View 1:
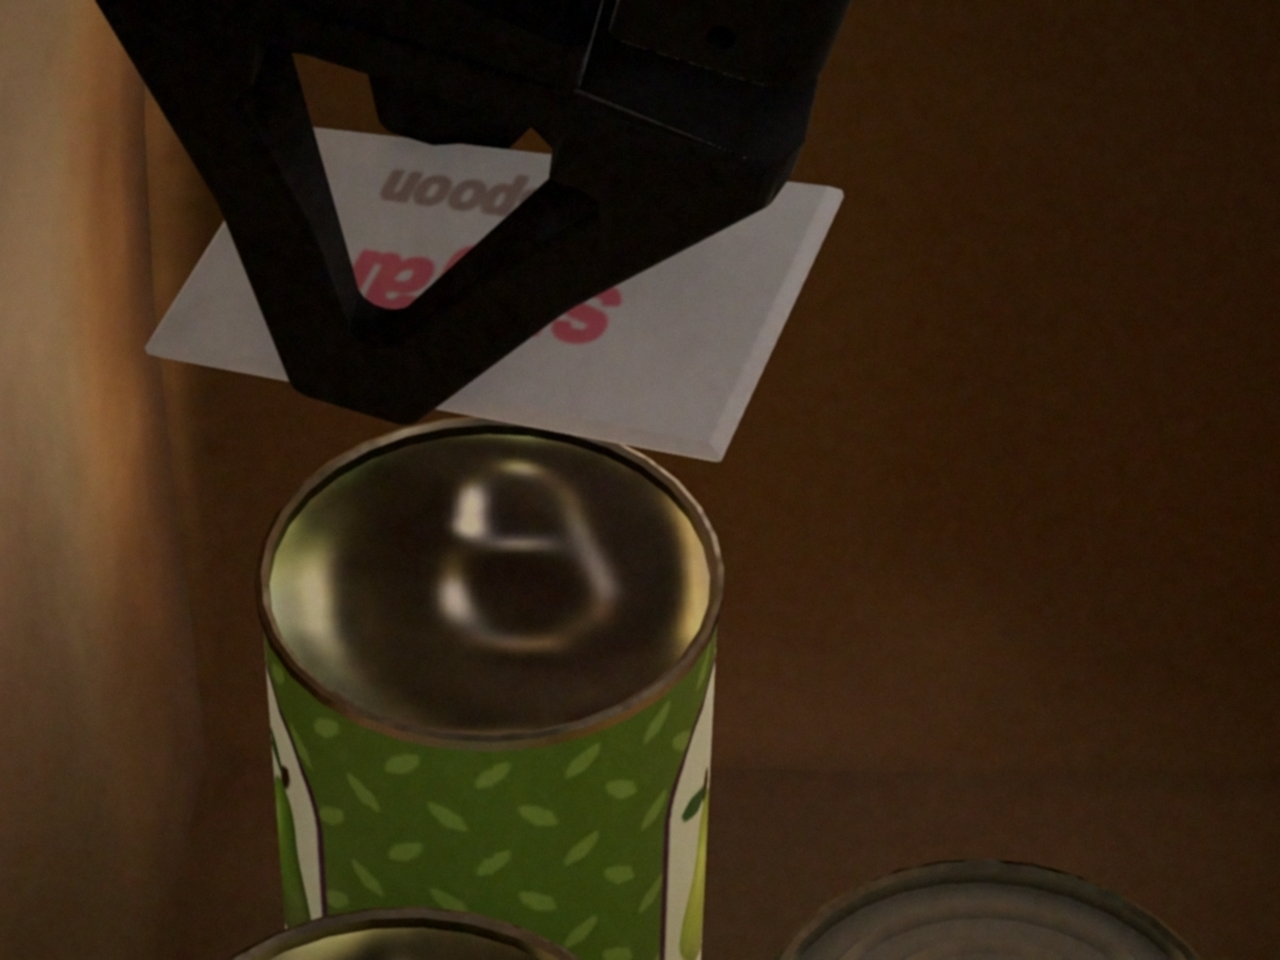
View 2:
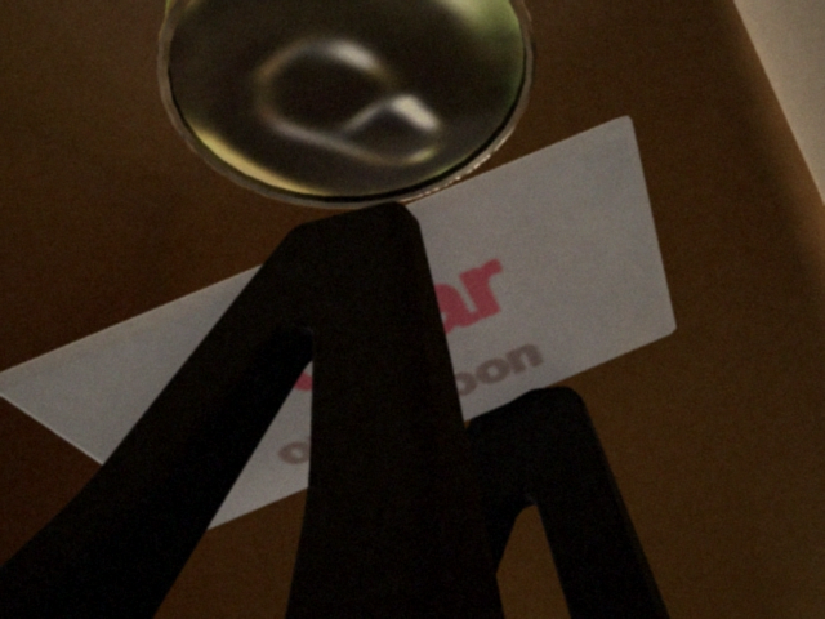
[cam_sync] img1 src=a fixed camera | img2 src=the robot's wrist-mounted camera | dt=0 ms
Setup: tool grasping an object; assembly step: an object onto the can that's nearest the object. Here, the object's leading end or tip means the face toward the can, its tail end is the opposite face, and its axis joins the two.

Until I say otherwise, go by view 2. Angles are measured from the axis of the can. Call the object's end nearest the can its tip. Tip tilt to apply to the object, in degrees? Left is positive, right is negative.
-9°

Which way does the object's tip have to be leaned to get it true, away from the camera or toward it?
Toward

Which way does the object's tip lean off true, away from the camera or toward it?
Away

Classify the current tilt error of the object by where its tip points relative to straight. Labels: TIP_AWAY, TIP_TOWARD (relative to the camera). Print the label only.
TIP_AWAY
